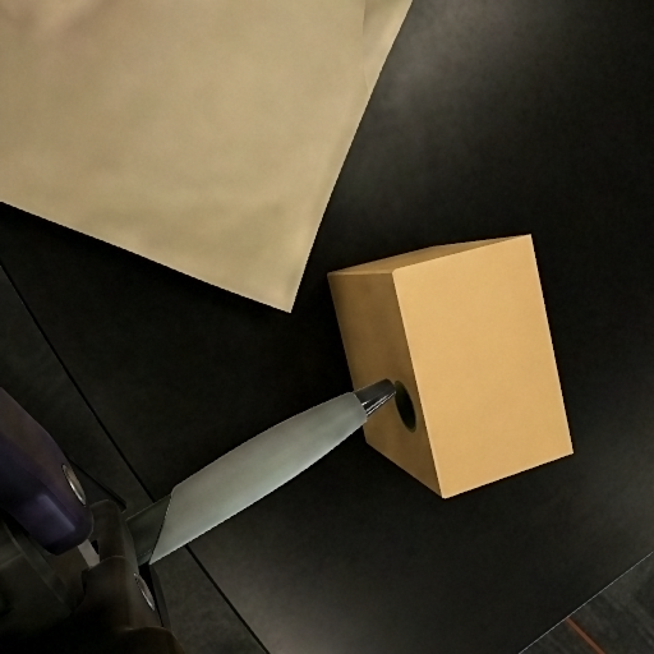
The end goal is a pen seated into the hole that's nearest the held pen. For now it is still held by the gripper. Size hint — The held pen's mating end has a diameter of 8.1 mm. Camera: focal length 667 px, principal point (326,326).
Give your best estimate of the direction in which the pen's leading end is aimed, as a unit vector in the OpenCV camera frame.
[0.84, -0.47, 0.27]
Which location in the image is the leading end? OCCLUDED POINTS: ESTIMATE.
(391,386)
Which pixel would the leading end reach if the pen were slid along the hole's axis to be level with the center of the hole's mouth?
(403,382)
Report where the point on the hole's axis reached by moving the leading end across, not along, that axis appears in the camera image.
(392,410)
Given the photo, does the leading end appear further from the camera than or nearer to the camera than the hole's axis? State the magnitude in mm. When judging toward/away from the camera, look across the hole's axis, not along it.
Nearer, 4 mm
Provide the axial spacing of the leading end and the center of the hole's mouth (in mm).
3 mm
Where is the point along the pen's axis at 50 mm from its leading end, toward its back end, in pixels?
(173,518)
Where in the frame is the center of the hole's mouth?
(404,406)
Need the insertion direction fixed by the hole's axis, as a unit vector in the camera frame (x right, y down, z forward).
[0.94, -0.26, 0.24]
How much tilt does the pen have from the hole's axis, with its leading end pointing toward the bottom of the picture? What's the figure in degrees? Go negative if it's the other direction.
-14
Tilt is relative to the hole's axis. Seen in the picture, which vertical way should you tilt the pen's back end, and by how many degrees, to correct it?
Up, 14°
